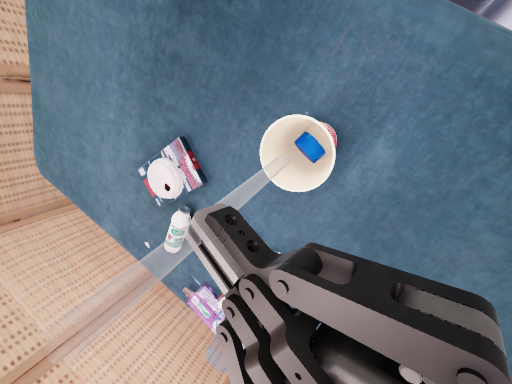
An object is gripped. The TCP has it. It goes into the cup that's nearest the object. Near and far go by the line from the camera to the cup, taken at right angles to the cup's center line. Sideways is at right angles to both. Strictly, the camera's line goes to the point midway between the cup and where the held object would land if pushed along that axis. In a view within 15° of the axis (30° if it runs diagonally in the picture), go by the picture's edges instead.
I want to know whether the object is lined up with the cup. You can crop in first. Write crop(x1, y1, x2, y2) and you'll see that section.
crop(240, 90, 400, 250)
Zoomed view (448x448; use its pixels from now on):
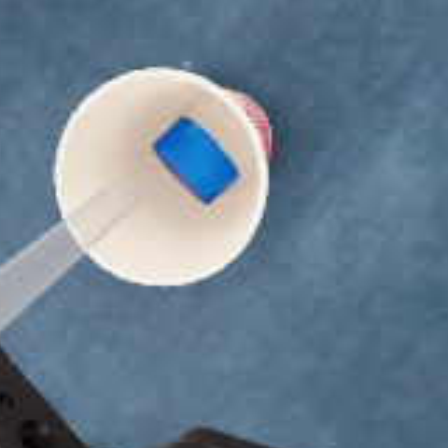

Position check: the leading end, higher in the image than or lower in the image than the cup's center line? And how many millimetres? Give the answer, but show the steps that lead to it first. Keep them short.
Leading end at (123, 196), cup at (153, 183)
Gap along the axis ≈ 29.3 mm
Pushed straight in, it lands at (149, 180)
Its miss has a component of 4.3 px toward the top of the picture
Scale that way ≈ 2.76 px/mm
Offset = 4.3 / 2.76 = 1.6 mm
Final answer: higher, 1.6 mm

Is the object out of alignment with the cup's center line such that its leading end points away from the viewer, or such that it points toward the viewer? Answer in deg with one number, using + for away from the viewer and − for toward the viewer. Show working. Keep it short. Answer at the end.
Leading end at (123, 196)
50 mm back along its center line: (56, 251)
If it were straight, that would be at (59, 233)
The difference has a component of 12.1 px away from the viewer
At about 3.36 px/mm, that's 12.1 / 3.36 = 3.6 mm
Its back end leans asin(3.6 / 50) = 4° that way, so its leading end points toward the viewer
Final answer: -4

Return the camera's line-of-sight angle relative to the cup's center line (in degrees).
19°

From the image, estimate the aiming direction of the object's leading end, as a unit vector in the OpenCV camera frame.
[0.45, -0.40, 0.80]
